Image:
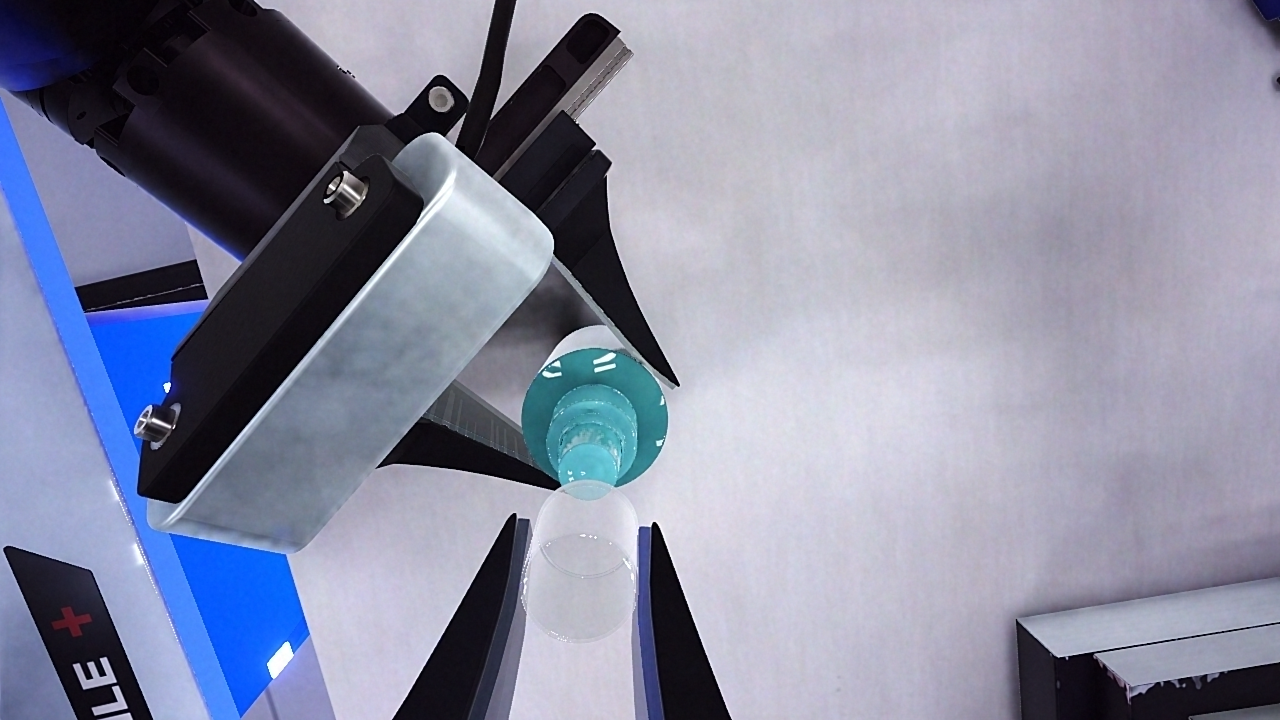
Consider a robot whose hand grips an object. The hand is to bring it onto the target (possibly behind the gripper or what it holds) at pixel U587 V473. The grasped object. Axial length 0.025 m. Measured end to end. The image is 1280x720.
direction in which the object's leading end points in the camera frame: [-0.03, -0.12, 0.99]
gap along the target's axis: 24.8 mm
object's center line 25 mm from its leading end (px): (579, 589)

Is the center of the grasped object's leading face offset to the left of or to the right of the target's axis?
right

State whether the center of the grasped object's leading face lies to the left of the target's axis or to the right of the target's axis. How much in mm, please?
right, 1.7 mm
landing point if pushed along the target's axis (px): (593, 483)

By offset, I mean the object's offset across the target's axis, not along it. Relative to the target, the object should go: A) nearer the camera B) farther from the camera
A

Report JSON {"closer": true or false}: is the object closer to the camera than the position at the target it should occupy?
{"closer": false}
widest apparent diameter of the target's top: 61 px
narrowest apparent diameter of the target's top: 58 px

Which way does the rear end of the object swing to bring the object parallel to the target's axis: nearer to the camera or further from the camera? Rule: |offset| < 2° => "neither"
further
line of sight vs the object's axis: 22°
